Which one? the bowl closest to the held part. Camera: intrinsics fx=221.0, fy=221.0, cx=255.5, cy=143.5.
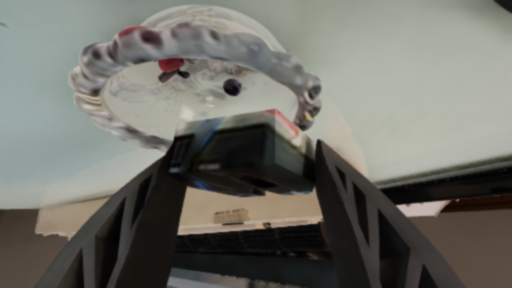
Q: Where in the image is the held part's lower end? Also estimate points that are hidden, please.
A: (253, 144)
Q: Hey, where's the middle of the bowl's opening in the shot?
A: (210, 125)
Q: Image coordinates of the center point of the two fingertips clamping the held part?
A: (251, 160)
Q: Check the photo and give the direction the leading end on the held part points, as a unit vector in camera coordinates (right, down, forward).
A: [0.00, -0.92, 0.39]
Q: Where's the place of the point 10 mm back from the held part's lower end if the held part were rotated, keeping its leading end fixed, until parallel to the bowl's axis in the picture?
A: (254, 169)
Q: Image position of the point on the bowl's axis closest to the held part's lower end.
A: (209, 145)
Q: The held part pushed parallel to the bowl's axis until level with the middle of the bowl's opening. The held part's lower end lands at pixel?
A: (252, 125)
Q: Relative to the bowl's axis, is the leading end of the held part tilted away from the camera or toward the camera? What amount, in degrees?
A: 3 deg away
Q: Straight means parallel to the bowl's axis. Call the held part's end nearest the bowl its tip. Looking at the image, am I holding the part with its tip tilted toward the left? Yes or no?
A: No
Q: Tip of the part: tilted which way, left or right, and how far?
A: 2° to the right
